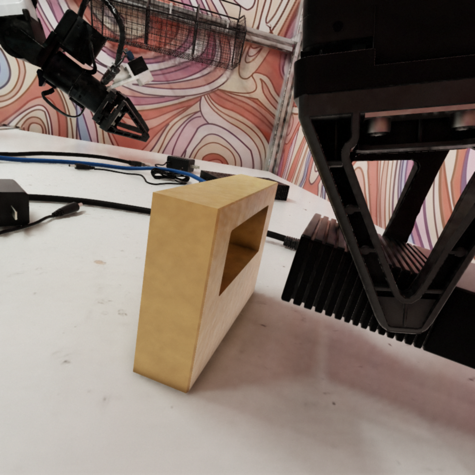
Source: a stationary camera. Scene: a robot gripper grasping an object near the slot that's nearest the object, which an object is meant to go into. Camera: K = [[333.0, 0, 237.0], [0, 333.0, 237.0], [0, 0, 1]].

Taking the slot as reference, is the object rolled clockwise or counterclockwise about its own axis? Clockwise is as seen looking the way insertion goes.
clockwise
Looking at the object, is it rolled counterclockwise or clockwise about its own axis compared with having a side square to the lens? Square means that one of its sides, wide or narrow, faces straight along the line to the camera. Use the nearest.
counterclockwise
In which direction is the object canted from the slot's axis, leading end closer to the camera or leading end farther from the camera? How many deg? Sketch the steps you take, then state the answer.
If it were straight, the object would be seen about 87° from end-on
It's seen about 88° from end-on
Its rear end leans 88 - 87 = 1° farther from the camera, so its leading end points closer to the camera
=> closer, 1°
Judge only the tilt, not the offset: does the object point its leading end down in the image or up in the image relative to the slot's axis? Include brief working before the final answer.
Leading end at [299, 247]
50 mm back along its center line: [412, 285]
If it were straight, that would be at [414, 279]
The difference has a component of 6.9 px down in the image
At about 2.34 px/mm, that's 6.9 / 2.34 = 2.9 mm
Its rear end leans asin(2.9 / 50) = 3° that way, so its leading end points up in the image
=> up
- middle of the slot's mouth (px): [247, 243]
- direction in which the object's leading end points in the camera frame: [-0.92, -0.31, 0.23]
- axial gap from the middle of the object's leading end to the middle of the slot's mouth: 24.3 mm
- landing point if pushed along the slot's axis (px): [249, 234]
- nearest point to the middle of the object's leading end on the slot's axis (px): [297, 256]
